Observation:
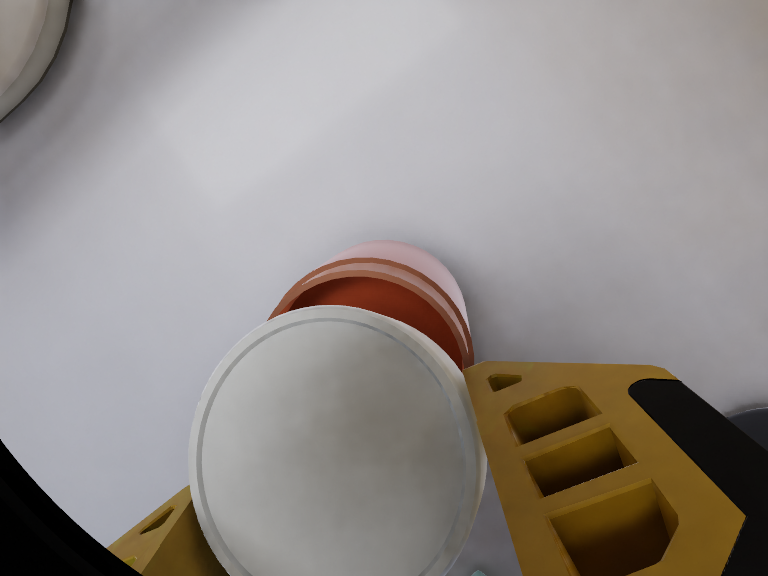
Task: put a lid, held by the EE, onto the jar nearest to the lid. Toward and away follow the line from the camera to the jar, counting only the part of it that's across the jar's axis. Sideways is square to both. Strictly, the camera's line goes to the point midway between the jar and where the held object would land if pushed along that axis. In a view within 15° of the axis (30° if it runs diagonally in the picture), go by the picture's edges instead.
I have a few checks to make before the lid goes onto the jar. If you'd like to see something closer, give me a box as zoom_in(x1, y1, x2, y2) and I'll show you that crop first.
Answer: zoom_in(170, 136, 610, 576)
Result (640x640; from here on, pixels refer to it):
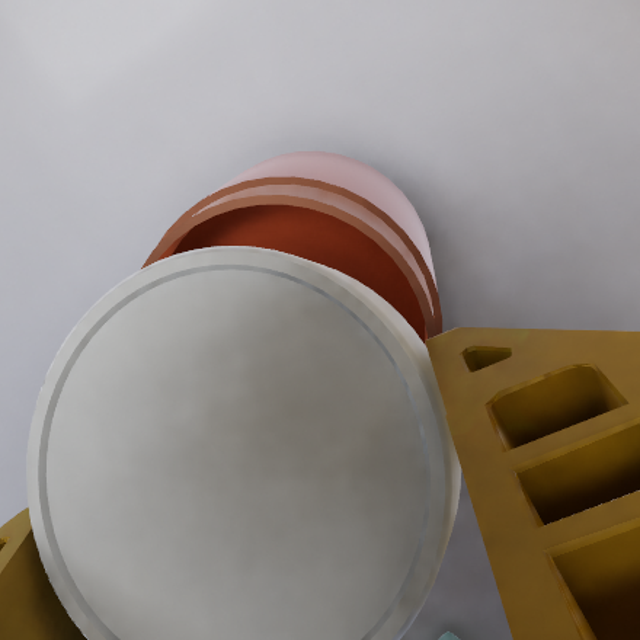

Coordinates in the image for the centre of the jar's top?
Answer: [276, 352]

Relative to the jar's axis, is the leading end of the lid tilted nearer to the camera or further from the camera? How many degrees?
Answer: 14° further

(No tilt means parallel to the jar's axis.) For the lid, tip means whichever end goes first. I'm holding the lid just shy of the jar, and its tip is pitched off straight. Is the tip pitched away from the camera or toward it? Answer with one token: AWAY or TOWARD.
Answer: AWAY

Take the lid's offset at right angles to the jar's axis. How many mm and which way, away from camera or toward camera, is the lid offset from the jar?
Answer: 9.2 mm away from the camera.

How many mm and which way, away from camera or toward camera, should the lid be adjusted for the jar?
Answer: 9.2 mm toward the camera.

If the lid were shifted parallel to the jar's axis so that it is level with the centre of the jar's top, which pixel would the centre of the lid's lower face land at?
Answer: [275, 412]

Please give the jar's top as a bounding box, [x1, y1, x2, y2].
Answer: [123, 195, 437, 499]

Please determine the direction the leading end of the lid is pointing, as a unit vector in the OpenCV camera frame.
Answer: [0.25, 0.13, 0.96]

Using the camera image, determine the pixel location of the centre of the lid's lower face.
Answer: [260, 452]

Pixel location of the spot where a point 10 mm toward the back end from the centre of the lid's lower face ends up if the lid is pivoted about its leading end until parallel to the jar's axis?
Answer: [247, 490]

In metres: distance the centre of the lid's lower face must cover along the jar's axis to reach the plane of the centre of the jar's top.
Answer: 0.0132 m
